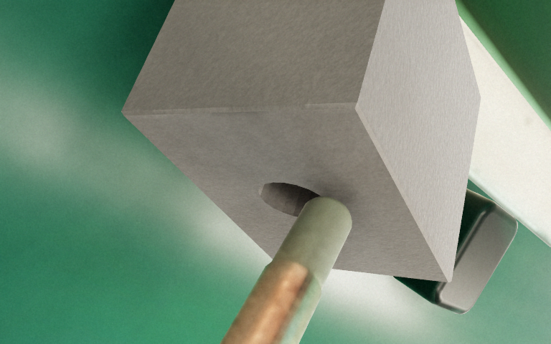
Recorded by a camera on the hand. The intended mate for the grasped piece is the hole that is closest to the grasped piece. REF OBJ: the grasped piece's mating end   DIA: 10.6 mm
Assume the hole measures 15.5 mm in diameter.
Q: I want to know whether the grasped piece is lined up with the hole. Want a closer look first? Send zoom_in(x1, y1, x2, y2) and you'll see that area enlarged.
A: zoom_in(170, 14, 500, 344)
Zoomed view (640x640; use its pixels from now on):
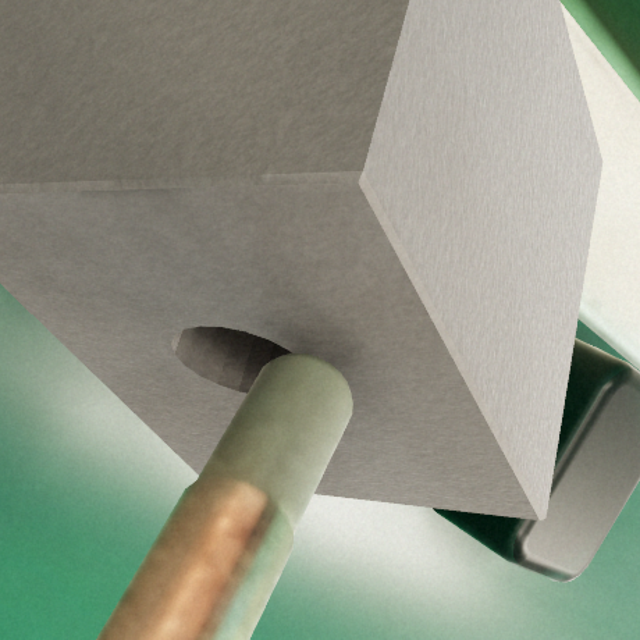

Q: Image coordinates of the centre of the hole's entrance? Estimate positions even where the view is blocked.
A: (241,363)

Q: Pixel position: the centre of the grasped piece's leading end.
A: (309,385)

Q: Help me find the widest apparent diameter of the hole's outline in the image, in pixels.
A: 145 px

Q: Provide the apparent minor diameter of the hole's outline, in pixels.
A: 58 px

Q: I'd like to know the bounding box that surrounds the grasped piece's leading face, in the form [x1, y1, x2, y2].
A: [263, 347, 357, 423]

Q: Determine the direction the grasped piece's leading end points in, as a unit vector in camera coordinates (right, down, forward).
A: [0.41, -0.60, 0.68]

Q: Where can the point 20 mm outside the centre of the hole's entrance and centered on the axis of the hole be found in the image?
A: (188,539)

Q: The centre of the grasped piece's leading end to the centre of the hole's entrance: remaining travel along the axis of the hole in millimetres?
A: 4.5 mm

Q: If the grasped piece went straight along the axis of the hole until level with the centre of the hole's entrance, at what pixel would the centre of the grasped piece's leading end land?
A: (320,345)

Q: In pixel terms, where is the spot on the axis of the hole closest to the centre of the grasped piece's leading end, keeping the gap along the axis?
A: (230,400)

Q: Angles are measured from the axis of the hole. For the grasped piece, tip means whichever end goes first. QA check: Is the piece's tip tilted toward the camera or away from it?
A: The tip is tilted 19.1° away from the camera.

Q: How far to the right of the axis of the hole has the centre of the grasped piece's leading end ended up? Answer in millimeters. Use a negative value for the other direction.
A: 7.3

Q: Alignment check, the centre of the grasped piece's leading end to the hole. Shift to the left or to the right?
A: Left

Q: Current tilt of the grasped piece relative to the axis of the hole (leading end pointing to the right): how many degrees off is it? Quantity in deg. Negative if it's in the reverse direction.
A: 10.2

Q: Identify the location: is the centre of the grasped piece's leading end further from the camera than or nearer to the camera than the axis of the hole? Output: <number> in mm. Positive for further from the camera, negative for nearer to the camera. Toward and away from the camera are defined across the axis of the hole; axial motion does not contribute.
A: -9.5

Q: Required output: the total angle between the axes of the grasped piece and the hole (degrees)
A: 21.6°
